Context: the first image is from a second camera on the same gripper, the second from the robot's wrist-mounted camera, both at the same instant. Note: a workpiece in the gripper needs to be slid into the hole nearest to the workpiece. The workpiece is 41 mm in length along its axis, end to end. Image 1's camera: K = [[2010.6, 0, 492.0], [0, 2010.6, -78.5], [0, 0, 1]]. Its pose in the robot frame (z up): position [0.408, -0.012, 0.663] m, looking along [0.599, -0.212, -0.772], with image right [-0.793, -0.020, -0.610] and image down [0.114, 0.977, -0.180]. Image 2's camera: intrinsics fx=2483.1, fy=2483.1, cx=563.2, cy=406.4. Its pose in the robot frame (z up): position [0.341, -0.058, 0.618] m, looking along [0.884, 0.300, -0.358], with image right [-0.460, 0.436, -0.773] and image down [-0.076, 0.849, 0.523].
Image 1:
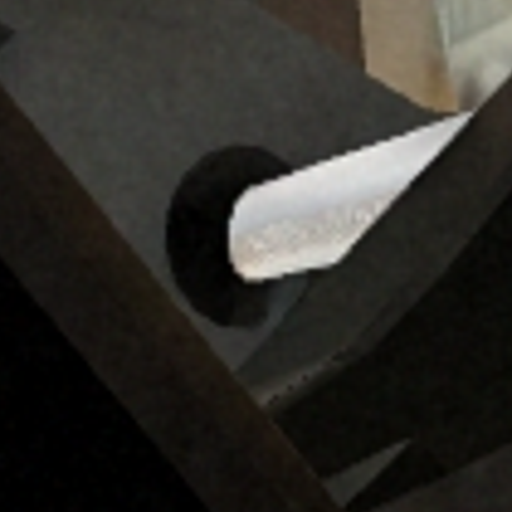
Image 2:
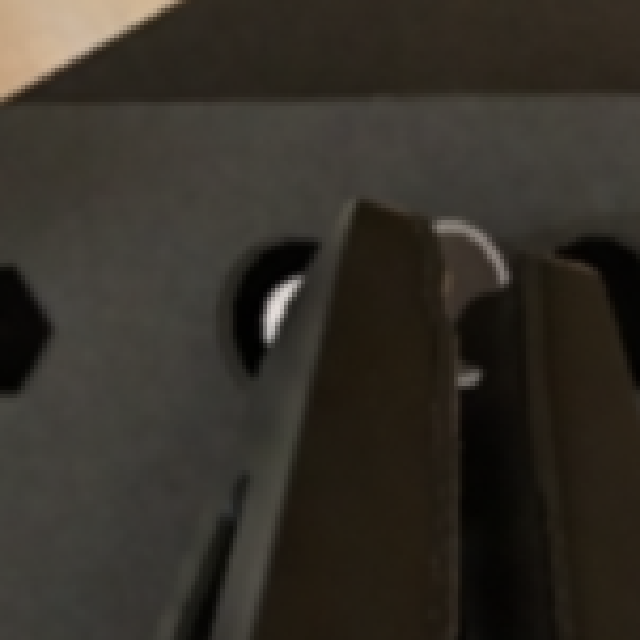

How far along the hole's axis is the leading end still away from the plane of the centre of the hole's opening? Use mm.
1 mm

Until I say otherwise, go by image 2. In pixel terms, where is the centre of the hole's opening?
(293, 326)

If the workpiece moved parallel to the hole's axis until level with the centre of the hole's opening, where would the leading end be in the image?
(299, 327)

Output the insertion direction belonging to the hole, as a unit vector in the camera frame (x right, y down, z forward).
[-0.05, -0.04, 1.00]

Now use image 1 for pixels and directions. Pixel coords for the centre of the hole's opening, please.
(242, 235)

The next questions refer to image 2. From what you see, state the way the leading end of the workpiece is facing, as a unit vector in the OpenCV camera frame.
[-0.30, 0.00, 0.95]

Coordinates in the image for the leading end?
(297, 327)

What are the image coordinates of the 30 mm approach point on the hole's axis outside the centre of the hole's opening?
(260, 331)

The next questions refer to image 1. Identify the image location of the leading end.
(256, 232)

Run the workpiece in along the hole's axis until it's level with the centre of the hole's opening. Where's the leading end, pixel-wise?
(247, 239)

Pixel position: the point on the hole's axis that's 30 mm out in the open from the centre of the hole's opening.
(479, 73)

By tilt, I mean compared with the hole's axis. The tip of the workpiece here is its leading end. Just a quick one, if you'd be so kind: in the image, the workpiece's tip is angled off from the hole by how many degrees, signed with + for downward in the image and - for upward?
-2.9°

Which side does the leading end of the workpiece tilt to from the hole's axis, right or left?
Left

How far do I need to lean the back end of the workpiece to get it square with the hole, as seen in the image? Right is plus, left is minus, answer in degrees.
-14.9°

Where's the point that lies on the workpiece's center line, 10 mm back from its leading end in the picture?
(362, 202)

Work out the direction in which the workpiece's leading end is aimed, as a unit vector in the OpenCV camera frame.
[-0.72, 0.28, 0.64]

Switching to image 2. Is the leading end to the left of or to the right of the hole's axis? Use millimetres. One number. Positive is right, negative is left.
0

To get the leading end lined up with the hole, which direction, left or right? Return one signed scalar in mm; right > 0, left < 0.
0

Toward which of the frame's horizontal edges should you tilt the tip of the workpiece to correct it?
Toward the top edge

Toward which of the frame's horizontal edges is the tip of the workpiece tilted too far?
Toward the bottom edge
